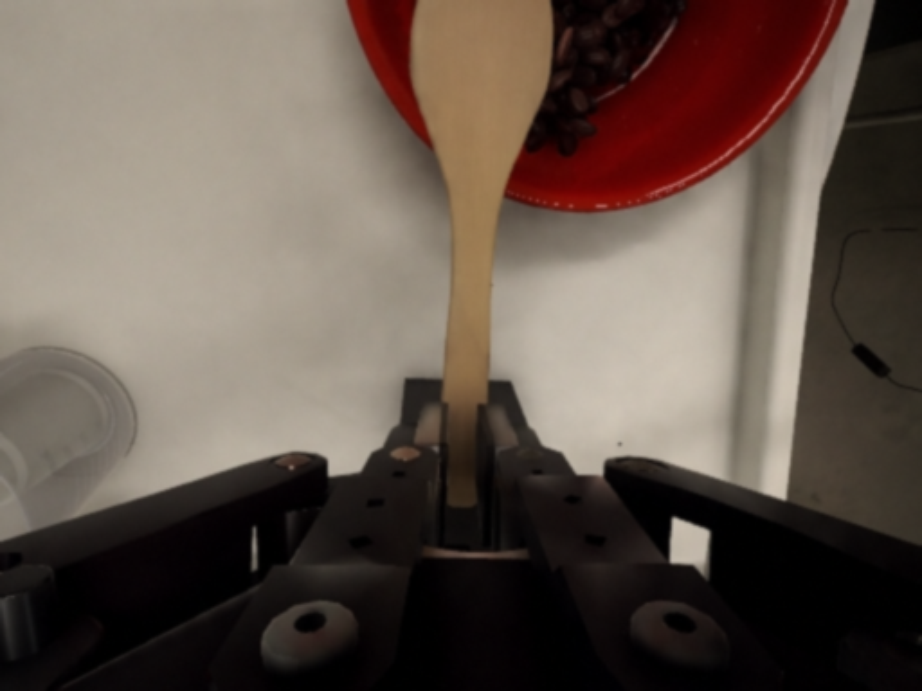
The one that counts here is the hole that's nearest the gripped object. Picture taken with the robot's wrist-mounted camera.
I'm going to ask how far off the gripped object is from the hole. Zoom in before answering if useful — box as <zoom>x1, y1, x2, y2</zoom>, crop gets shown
<zoom>310, 340, 560, 590</zoom>
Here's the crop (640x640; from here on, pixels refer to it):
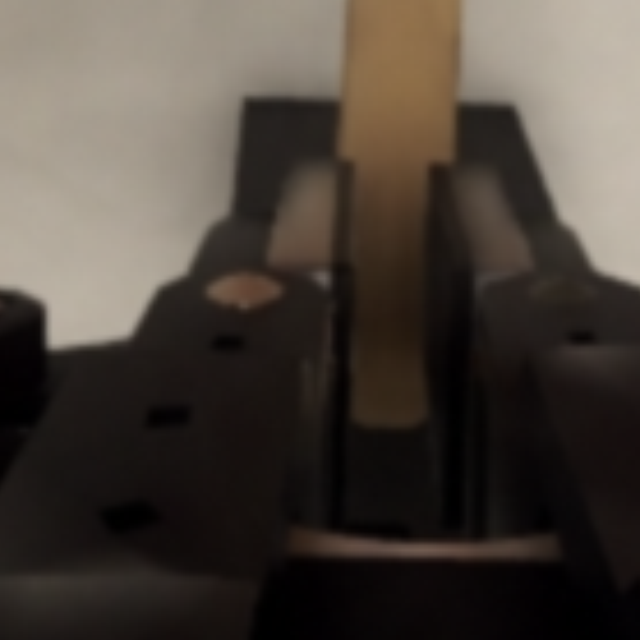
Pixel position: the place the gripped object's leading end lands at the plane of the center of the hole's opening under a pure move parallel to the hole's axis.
(381, 508)
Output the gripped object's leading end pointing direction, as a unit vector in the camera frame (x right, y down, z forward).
[-0.04, 0.95, 0.29]
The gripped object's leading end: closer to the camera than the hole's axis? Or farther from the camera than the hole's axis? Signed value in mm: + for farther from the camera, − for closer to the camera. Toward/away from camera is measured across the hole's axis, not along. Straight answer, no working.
4.8
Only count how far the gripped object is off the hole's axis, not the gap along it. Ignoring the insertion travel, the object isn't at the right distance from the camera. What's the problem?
It's too far from the camera.
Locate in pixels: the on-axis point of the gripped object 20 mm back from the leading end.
(394, 255)
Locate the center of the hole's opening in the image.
(349, 536)
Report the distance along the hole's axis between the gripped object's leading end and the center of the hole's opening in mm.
10.6 mm
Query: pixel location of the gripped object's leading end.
(386, 425)
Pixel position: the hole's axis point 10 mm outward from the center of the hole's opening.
(353, 456)
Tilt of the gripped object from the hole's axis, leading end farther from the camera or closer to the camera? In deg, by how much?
1.1° closer
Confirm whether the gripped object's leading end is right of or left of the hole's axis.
right
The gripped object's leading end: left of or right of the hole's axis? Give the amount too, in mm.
3.2 mm right
